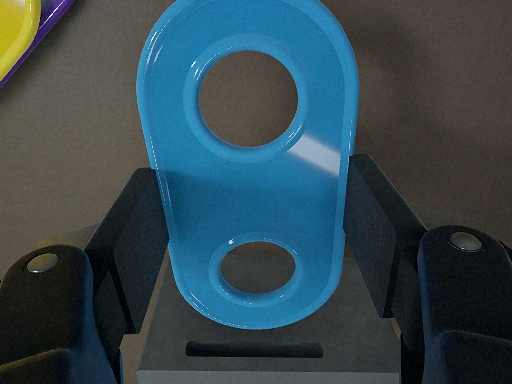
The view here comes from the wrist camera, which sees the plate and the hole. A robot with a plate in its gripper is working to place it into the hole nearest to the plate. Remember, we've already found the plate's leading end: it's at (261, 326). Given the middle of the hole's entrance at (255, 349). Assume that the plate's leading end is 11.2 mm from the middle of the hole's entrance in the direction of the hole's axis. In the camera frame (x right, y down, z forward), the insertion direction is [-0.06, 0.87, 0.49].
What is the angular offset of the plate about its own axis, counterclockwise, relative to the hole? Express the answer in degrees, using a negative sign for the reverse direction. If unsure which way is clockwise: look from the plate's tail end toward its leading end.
-0.4
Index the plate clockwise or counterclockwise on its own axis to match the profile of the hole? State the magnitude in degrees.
counterclockwise, 0.4°
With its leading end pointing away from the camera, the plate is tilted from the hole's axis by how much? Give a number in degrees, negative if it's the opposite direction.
1.4
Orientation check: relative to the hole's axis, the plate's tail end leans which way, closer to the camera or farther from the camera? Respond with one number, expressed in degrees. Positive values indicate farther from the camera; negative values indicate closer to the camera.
-1.4
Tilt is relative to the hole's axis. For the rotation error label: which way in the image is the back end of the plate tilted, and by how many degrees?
Left, 6.2°
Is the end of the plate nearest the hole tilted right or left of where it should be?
right
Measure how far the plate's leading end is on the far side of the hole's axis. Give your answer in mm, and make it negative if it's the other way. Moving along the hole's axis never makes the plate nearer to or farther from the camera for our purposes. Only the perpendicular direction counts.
1.0
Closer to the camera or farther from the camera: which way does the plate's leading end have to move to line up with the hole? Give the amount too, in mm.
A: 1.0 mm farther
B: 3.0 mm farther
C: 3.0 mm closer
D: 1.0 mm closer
D
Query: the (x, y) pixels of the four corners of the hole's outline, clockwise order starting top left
(186, 340), (321, 342), (324, 358), (184, 356)
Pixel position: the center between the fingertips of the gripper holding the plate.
(253, 186)
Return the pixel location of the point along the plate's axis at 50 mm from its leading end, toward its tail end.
(253, 203)
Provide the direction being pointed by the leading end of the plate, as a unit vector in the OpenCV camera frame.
[0.05, 0.86, 0.50]
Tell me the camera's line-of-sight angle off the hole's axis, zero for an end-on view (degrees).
37.2°
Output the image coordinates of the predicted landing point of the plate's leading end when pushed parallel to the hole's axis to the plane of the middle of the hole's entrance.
(259, 347)
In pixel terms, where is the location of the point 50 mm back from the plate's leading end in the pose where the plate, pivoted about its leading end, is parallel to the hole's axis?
(273, 202)
